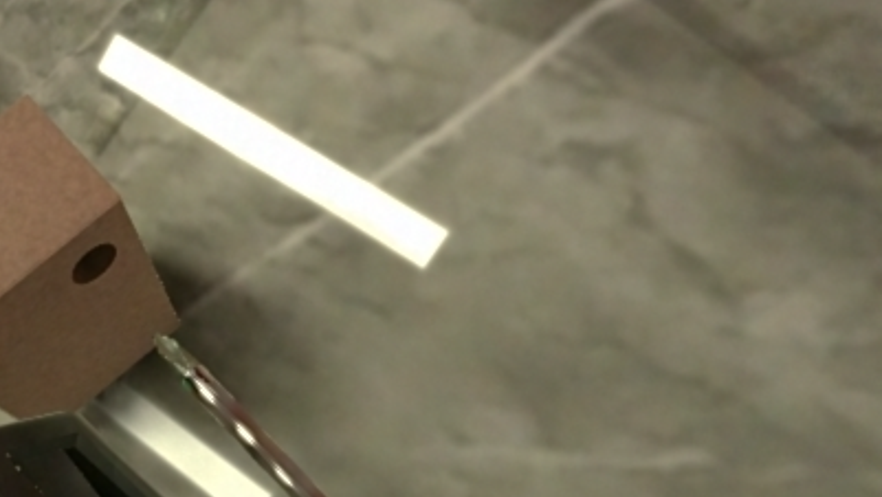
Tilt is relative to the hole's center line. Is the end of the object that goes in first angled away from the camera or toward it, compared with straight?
away

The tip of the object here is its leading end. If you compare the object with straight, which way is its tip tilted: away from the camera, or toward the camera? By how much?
Away from the camera, 2 degrees

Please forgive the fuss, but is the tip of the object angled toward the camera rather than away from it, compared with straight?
No

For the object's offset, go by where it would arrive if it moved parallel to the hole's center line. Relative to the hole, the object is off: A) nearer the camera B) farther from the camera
A

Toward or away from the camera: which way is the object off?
Toward the camera

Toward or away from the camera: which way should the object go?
Away from the camera

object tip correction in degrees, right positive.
2

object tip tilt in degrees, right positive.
-2

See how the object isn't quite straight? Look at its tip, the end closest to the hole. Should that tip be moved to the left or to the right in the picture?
Right
